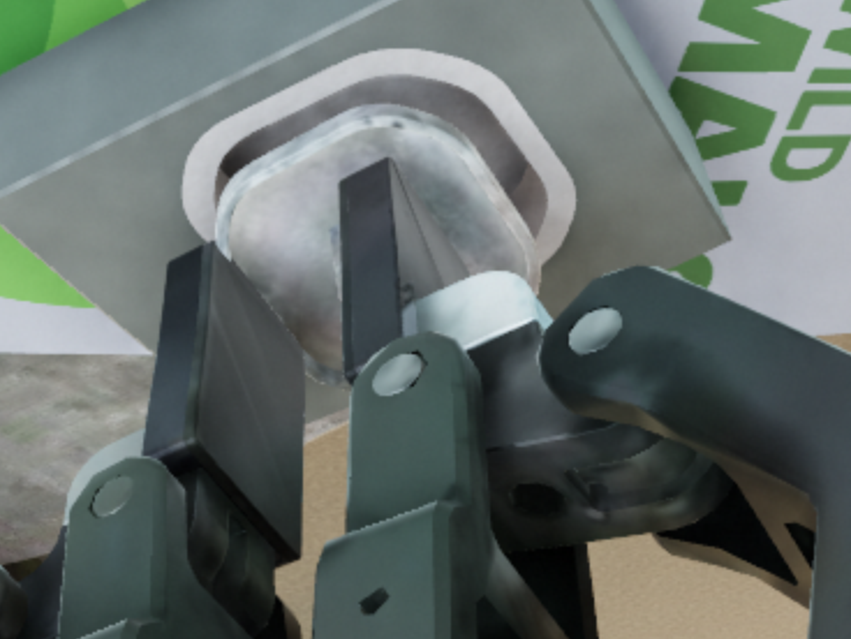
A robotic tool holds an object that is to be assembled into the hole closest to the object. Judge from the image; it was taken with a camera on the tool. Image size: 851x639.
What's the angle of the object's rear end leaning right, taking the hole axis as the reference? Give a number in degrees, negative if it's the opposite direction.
-0.3
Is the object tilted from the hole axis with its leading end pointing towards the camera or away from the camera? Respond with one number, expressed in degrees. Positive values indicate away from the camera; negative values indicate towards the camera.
14.4
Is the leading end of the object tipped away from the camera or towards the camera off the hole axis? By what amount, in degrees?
away, 14.4 deg
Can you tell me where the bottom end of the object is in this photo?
(379, 249)
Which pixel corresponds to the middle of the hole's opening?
(384, 205)
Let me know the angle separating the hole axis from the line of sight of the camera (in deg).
49.5 deg
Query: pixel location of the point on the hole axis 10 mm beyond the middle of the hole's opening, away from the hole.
(396, 266)
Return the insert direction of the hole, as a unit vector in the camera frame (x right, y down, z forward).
[-0.13, -0.64, 0.75]
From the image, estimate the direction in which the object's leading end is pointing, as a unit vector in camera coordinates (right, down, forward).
[-0.08, -0.44, 0.89]
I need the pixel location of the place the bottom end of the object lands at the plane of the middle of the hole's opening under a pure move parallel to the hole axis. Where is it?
(371, 204)
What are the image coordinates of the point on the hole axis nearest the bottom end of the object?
(393, 249)
